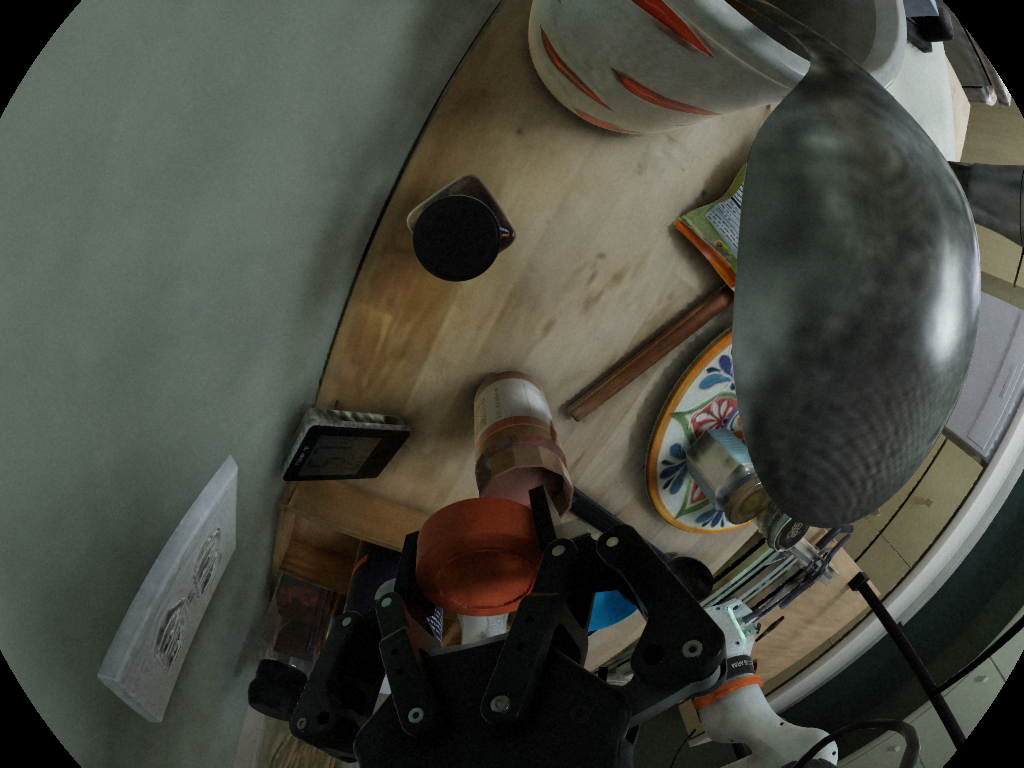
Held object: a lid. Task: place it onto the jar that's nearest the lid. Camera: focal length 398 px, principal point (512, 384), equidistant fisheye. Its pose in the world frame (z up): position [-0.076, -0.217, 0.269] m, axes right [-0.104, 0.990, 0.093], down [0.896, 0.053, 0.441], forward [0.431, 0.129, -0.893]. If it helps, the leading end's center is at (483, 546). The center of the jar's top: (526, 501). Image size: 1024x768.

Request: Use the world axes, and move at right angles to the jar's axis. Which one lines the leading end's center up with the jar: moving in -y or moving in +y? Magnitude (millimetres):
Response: 24.9 mm +y
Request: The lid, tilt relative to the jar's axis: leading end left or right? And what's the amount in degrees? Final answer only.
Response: 1° left
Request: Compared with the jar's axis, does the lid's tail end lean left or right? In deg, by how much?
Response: 1° right
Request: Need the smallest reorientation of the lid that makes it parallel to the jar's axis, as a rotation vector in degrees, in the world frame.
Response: [1, 4, 0]
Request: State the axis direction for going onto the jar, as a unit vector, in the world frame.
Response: [0.00, 0.00, -1.00]
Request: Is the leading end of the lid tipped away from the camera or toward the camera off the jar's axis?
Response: Away
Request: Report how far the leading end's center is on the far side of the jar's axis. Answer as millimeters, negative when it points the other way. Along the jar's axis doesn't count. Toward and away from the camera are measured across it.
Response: -12.3
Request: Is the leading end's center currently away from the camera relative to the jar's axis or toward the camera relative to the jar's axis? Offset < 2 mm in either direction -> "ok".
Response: Toward
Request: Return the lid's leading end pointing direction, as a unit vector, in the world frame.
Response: [0.06, -0.01, -1.00]
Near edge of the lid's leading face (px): (474, 496)
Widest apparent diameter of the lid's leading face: 131 px
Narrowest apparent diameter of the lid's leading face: 89 px
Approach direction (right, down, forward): [-0.09, -0.44, 0.89]
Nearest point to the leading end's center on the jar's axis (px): (536, 557)
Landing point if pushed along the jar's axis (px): (480, 489)
